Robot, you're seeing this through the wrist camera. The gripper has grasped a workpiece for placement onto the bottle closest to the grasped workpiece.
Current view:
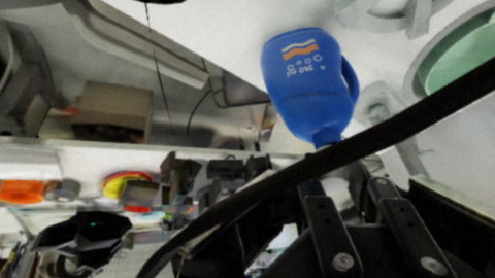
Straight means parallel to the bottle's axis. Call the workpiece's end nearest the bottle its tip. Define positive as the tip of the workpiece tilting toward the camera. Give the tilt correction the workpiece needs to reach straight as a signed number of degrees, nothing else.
11.4

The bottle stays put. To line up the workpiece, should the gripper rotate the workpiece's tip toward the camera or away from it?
Rotate the tip 11.4° toward the camera.

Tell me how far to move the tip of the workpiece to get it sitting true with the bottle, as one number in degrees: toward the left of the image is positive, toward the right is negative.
11.3°

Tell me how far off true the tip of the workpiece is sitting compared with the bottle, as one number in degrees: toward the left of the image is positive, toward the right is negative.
-11.3°
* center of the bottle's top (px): (329, 149)
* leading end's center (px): (331, 156)
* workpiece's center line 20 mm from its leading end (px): (333, 181)
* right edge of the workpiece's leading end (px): (349, 152)
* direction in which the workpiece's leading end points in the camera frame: [0.03, -0.75, 0.66]
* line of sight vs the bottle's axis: 61.8°
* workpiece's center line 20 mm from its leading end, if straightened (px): (340, 182)
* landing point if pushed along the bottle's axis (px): (329, 150)
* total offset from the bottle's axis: 2 mm
